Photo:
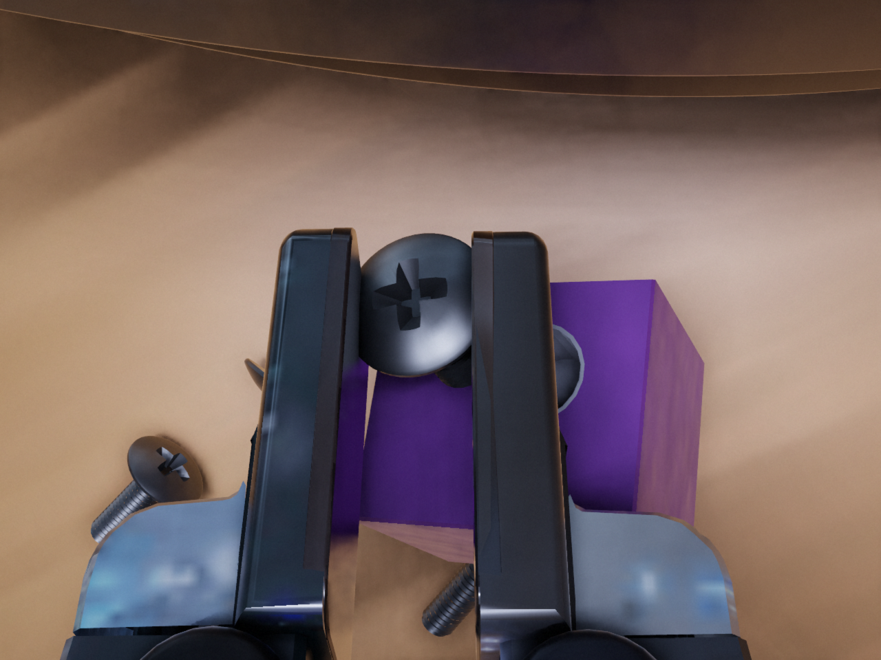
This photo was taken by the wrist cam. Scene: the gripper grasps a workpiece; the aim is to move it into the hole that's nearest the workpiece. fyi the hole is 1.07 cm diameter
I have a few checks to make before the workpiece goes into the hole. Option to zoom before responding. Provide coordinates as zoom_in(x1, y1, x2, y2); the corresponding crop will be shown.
zoom_in(270, 140, 660, 530)
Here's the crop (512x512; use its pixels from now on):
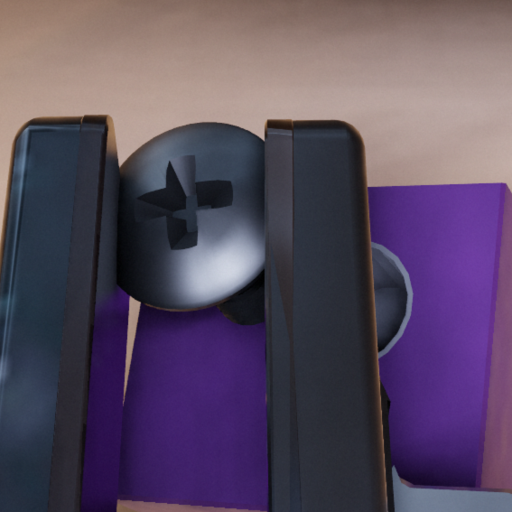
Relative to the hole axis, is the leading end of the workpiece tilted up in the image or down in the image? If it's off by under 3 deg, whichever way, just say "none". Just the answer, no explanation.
none
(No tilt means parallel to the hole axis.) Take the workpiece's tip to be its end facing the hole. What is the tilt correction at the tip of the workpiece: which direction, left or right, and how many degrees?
Right, 6°
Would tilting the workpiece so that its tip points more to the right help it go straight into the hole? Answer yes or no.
yes
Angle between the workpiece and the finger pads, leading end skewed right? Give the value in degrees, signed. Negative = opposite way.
+17
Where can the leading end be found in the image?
(256,295)
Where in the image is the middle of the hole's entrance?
(345,304)
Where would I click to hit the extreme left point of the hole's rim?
(284,313)
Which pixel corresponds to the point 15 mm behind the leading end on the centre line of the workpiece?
(197,219)
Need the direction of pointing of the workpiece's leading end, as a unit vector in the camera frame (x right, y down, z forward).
[0.31, 0.40, 0.86]
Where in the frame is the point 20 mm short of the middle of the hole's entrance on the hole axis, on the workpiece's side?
(252,213)
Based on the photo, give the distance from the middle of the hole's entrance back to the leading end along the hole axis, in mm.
4 mm
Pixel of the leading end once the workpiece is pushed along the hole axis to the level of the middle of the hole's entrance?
(274,310)
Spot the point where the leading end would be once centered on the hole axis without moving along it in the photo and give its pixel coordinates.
(329,288)
